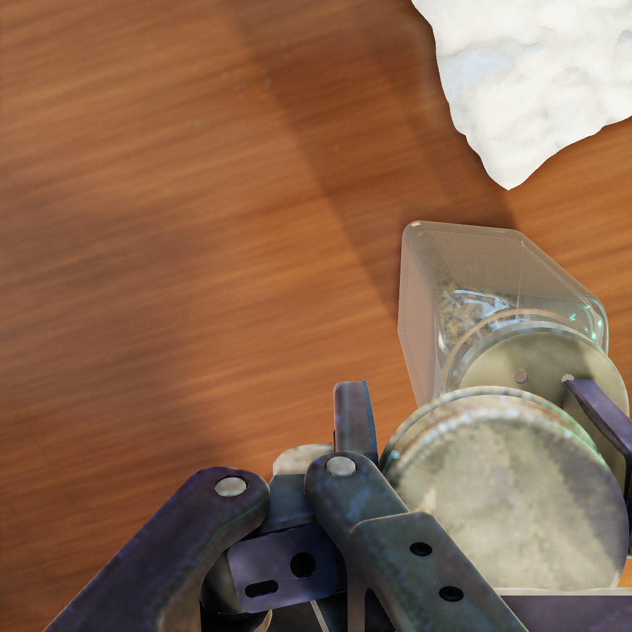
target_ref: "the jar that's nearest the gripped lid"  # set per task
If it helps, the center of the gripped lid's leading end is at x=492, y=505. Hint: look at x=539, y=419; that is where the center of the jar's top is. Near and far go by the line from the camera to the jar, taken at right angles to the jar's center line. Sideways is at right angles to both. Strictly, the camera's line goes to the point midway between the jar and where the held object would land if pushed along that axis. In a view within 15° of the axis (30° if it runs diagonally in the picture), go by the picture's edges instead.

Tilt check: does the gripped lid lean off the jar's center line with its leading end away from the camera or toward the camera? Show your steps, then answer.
If it were straight, the gripped lid would be seen about 34° from end-on
It's seen about 28° from end-on
Its rear end leans 34 - 28 = 6° toward the camera, so its leading end points away from the camera
=> away
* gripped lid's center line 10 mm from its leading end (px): x=505, y=530
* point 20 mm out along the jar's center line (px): x=569, y=461
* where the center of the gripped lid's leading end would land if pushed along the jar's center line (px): x=461, y=438
